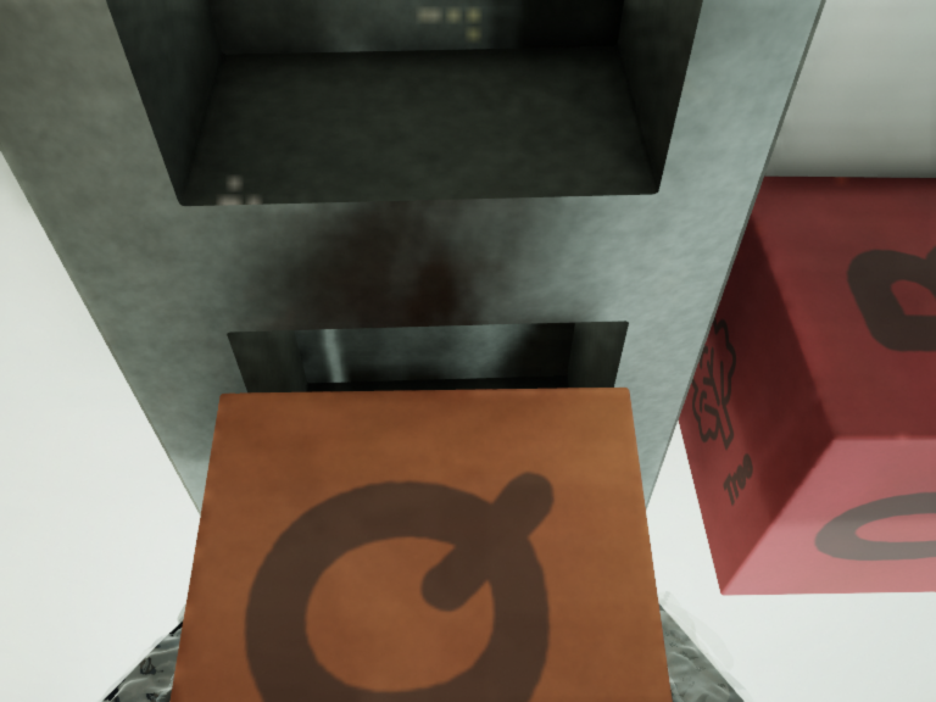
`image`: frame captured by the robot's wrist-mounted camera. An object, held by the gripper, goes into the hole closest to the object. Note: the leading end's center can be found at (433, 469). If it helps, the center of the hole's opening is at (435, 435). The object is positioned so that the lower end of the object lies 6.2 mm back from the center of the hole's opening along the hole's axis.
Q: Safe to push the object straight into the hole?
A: Not yet. Swing the object's back end 7 degrees towards the camera, pivoting on its leading end. Then slide it straight in.
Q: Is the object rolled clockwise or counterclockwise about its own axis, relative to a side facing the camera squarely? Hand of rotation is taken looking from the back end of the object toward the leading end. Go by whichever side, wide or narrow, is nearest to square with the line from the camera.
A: Counterclockwise
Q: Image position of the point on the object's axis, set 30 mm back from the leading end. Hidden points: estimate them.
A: (432, 685)
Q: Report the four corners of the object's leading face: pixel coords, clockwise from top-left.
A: (218, 391), (629, 382), (585, 524), (296, 530)
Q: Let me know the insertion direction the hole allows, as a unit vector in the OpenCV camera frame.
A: [-0.04, -0.78, 0.63]
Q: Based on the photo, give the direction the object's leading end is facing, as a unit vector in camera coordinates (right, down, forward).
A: [-0.02, -0.85, 0.53]
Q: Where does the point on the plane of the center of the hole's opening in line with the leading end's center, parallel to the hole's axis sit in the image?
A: (433, 433)
